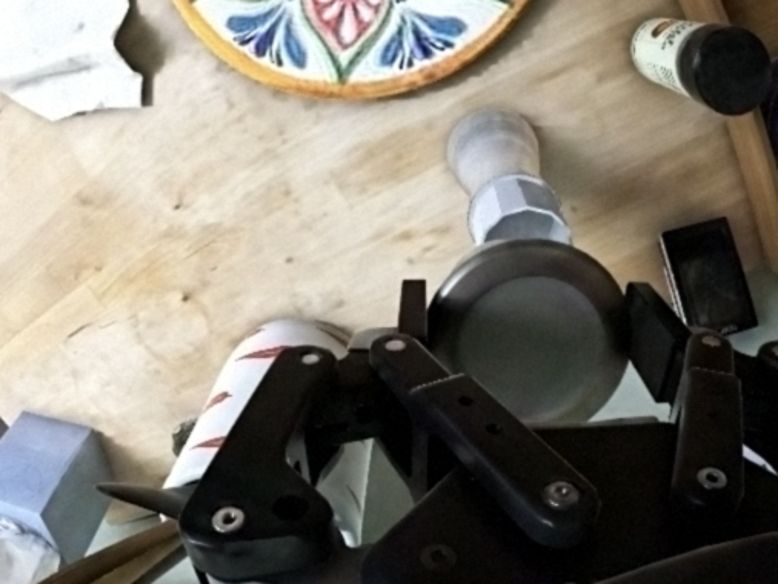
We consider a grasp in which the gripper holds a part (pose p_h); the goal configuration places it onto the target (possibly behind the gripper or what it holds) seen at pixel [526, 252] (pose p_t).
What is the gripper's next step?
Swing the part's back end 5° left and 14° to the far side, pivoting on its leading end. Move the part 14.0 mm right and 5.9 mm to the near side. Then push it straight on.
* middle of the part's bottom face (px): (503, 298)
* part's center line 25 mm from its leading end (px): (512, 315)
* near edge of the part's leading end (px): (487, 241)
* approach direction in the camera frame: [0.03, -0.45, 0.89]
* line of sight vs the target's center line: 26°
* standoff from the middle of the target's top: 22.7 mm
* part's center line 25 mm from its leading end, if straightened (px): (510, 332)
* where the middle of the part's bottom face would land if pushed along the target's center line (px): (498, 272)
